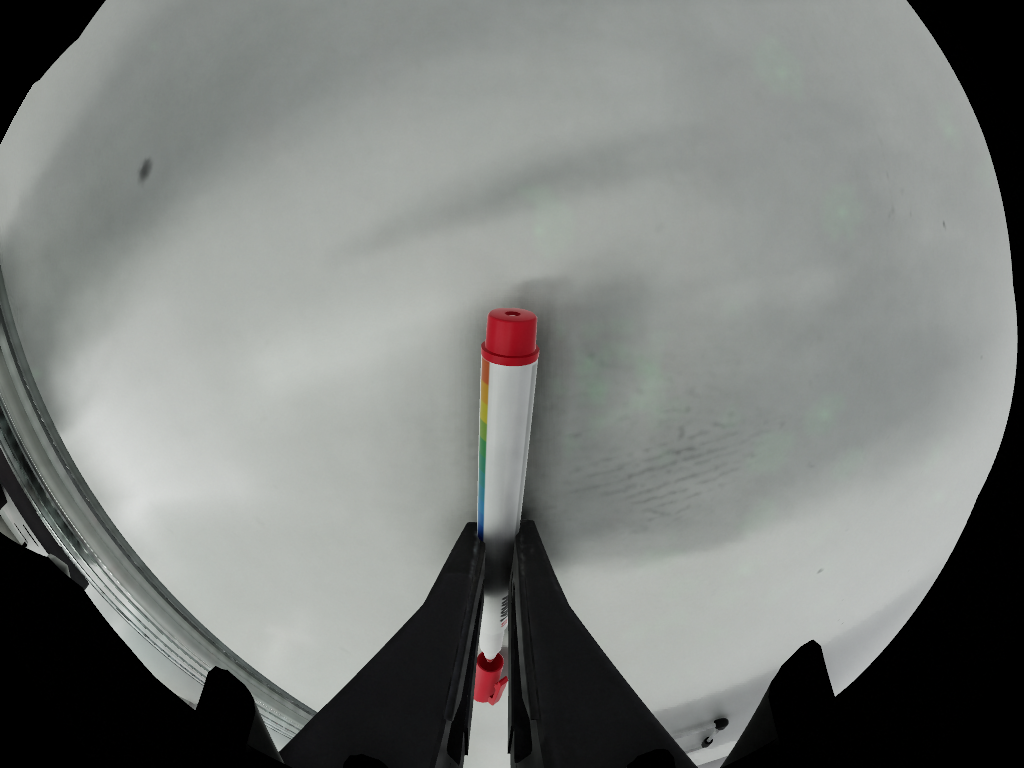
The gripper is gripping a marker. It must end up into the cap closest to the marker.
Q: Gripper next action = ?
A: Tilt the marker's tail end 4° to the right and 2° away from the viewer, pivoting on its leading end. Then push it straight in.

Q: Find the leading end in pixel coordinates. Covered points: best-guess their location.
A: [489, 660]

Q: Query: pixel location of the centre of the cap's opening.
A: [490, 661]

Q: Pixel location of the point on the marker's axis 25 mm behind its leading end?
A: [491, 634]

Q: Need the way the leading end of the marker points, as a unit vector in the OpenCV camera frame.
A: [-0.06, 0.89, 0.45]

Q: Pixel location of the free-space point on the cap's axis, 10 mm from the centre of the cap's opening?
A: [492, 650]

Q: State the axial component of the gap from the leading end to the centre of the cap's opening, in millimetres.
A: 0.9 mm

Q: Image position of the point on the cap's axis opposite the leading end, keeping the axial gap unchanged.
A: [490, 660]

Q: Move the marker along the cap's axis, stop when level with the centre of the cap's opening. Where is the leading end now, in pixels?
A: [489, 661]
